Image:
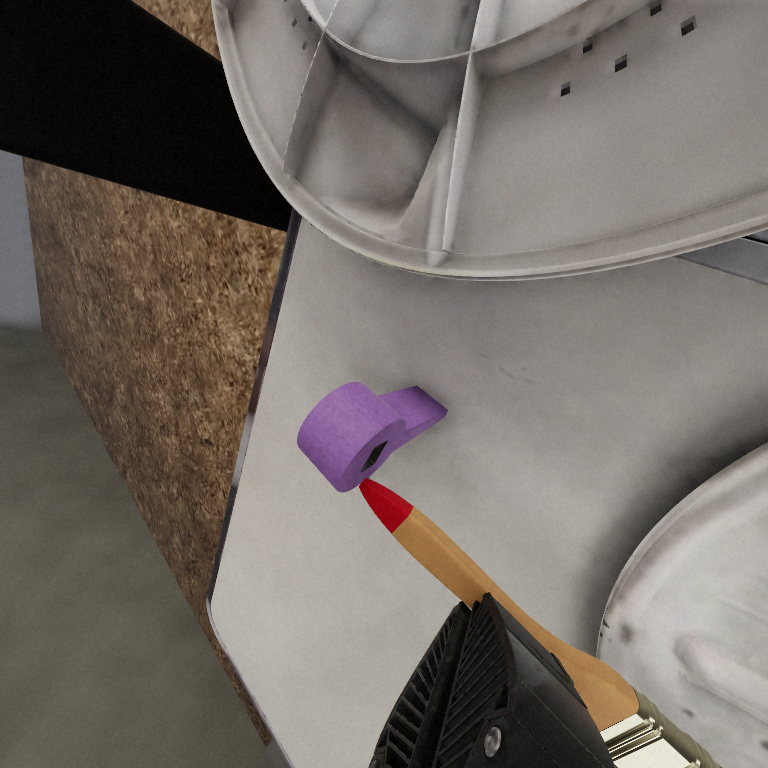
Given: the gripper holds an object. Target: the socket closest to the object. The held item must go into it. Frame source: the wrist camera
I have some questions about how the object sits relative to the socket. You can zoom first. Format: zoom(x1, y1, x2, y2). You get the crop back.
zoom(300, 410, 470, 580)
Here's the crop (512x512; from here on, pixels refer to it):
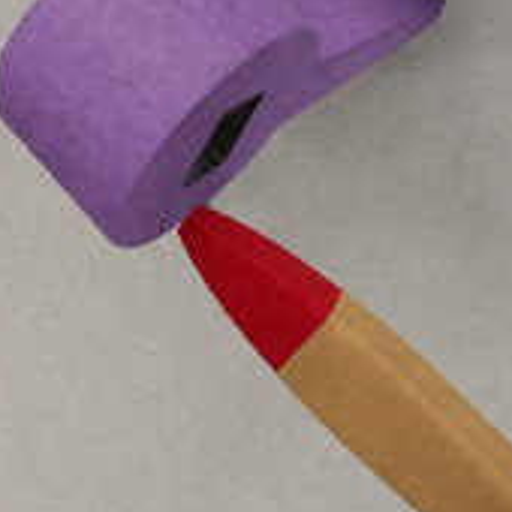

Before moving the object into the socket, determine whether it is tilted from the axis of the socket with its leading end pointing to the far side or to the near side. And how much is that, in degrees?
12 deg to the near side

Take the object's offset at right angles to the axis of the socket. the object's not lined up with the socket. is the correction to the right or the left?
to the right

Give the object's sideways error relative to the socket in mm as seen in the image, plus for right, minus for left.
-9.9 mm

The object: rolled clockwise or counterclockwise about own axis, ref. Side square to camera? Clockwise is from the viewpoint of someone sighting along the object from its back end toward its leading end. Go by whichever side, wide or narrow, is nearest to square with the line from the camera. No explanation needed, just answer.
Counterclockwise

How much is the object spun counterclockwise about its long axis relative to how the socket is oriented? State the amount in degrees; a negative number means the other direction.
-11

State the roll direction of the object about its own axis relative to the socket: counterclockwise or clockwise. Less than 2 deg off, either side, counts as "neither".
Clockwise

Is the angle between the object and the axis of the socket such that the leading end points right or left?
Left

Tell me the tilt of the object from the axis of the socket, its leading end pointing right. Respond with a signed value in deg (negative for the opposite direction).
-3
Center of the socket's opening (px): (223, 140)
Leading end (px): (187, 217)
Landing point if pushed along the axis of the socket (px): (169, 197)
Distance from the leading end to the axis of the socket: 9.9 mm
